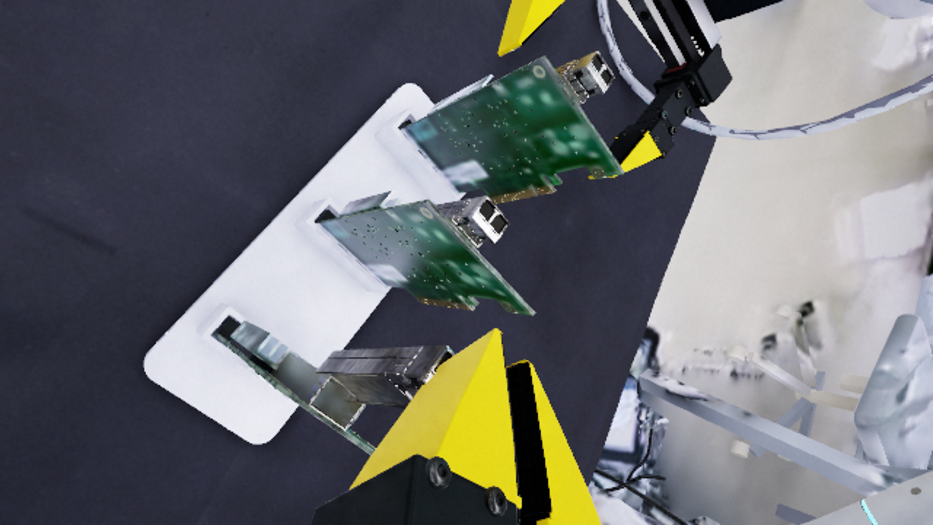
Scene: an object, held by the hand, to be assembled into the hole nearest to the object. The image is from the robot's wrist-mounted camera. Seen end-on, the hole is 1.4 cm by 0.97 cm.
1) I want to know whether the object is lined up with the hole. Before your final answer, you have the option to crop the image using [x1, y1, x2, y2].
[220, 280, 430, 490]
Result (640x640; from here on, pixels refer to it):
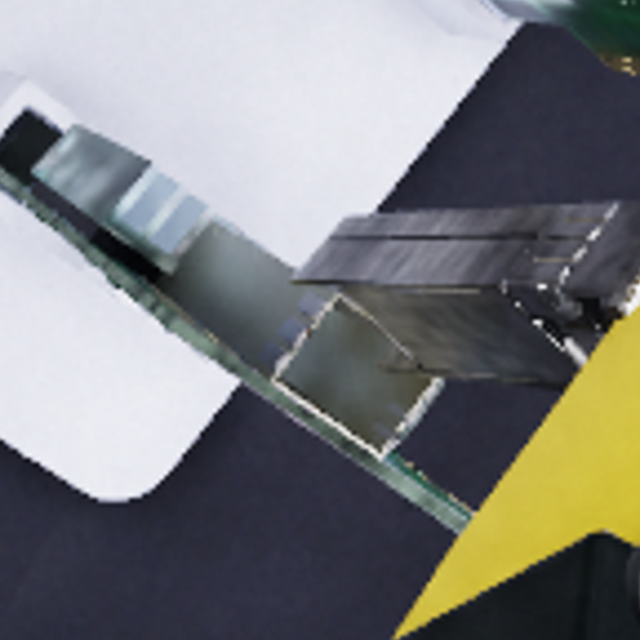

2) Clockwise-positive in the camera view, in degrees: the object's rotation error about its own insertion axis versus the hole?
8°

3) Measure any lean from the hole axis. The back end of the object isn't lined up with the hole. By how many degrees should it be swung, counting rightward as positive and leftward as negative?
-7°

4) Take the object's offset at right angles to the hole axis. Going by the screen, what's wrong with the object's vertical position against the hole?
It's high

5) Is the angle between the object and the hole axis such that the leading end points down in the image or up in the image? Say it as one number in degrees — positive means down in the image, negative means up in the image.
9

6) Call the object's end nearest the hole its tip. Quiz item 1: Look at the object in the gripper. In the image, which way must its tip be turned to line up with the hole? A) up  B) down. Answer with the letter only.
A
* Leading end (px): (360, 292)
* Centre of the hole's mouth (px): (359, 376)
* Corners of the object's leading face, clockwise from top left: (342, 213), (431, 305), (378, 372), (283, 279)
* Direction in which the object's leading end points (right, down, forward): [-0.64, 0.15, 0.75]
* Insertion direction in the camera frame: [-0.55, 0.00, 0.84]
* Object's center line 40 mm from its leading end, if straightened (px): (537, 391)
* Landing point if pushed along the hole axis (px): (355, 290)
